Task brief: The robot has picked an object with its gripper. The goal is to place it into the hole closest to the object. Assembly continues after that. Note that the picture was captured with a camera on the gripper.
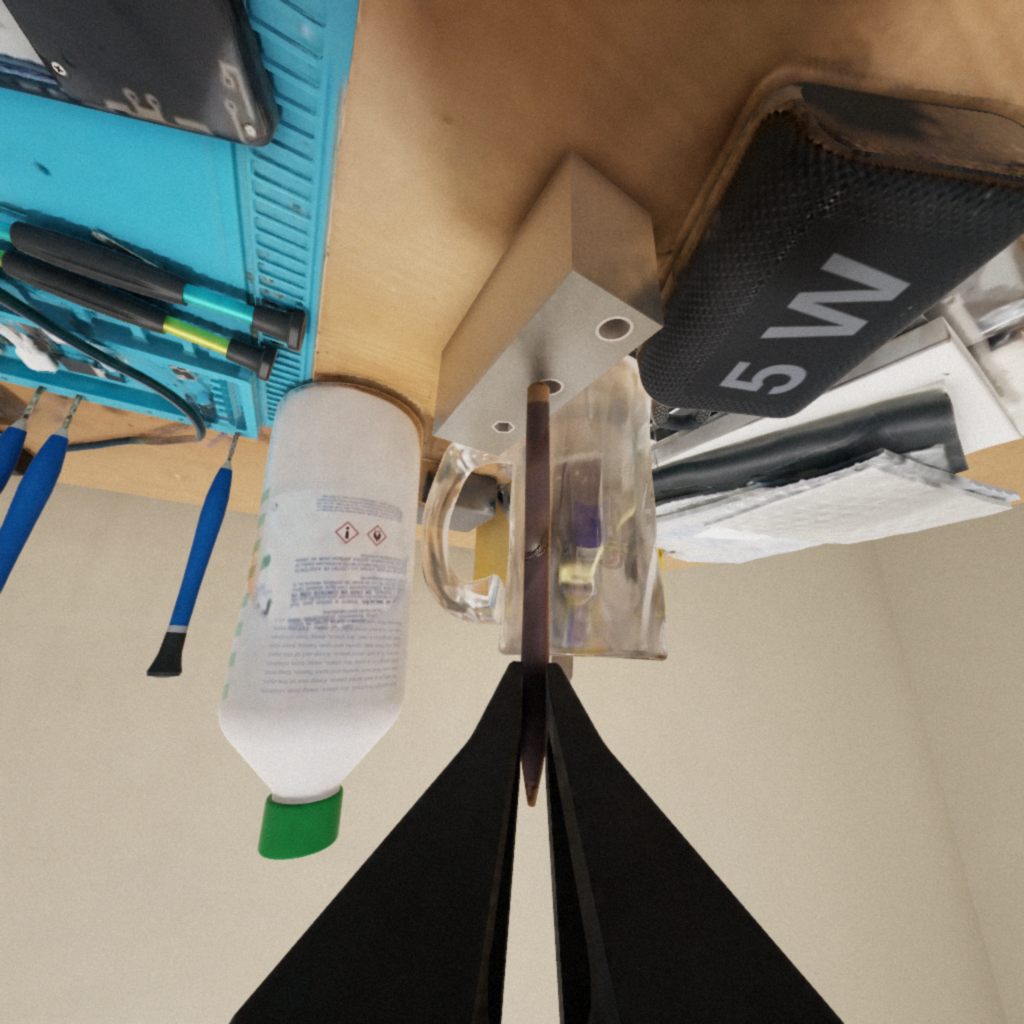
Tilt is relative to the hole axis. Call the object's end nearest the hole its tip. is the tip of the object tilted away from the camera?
yes
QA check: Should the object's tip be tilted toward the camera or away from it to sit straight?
The tip should be tilted 3.1° toward the camera.
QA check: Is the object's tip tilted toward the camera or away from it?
The tip is tilted 3.1° away from the camera.
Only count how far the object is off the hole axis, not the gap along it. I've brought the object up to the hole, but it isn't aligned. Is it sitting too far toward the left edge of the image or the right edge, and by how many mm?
The left edge, 4 mm
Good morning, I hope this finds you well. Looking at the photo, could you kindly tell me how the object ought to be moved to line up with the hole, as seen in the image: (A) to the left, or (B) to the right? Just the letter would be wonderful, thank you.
B
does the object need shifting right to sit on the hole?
yes
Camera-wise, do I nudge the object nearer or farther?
farther
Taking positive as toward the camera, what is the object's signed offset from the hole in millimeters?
+3 mm
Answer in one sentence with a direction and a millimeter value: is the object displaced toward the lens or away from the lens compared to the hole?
It is displaced 3 mm toward the lens.
